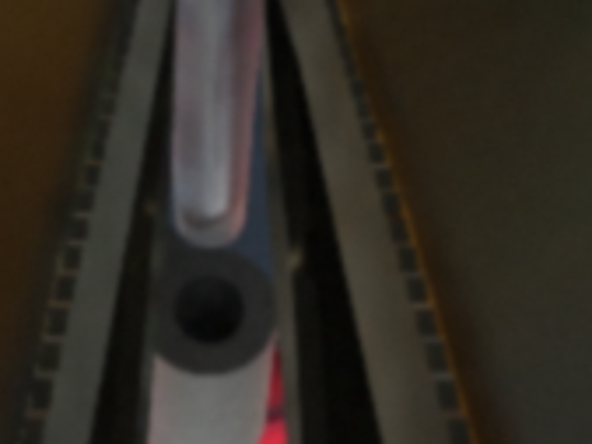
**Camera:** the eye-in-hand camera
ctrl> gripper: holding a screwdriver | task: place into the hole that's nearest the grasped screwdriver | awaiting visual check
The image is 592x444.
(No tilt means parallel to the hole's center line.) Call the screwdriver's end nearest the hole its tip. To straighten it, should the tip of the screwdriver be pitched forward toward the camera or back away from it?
The tip should be pitched forward toward the camera.
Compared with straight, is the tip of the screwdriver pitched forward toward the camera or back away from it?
The tip is pitched back away from the camera.
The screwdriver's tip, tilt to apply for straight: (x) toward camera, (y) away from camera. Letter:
x
